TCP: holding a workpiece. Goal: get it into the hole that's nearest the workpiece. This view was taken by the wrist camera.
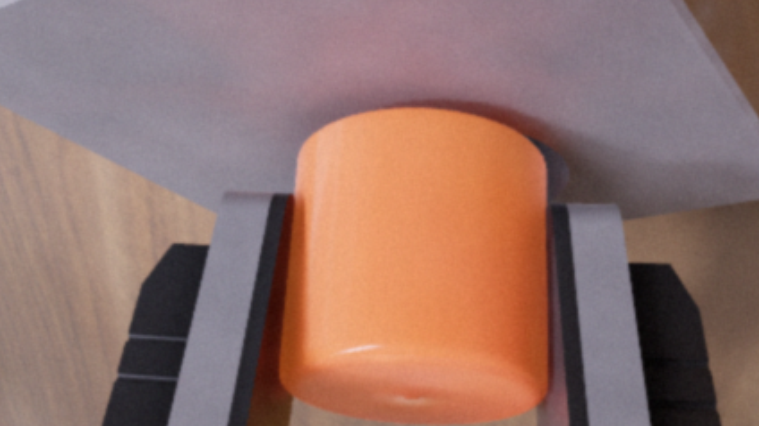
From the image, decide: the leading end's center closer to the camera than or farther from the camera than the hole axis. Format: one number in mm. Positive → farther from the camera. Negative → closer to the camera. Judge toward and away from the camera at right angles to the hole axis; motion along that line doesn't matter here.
-8.0
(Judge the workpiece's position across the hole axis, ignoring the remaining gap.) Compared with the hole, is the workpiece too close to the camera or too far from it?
Too close
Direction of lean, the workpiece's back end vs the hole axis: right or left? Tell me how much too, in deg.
0 degrees
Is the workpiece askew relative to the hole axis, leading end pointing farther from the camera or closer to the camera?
Farther
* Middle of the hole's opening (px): [447, 176]
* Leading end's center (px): [421, 170]
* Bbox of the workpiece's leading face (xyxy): [297, 107, 546, 220]
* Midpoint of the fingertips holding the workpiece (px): [415, 299]
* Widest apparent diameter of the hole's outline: 240 px
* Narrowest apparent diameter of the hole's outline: 98 px
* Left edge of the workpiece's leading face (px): [298, 165]
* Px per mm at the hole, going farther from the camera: 3.4
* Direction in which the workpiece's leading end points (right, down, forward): [0.06, -0.87, 0.49]
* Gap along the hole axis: 2.9 mm
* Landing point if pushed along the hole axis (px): [422, 146]
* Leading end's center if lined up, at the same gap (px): [446, 199]
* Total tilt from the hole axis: 3 degrees
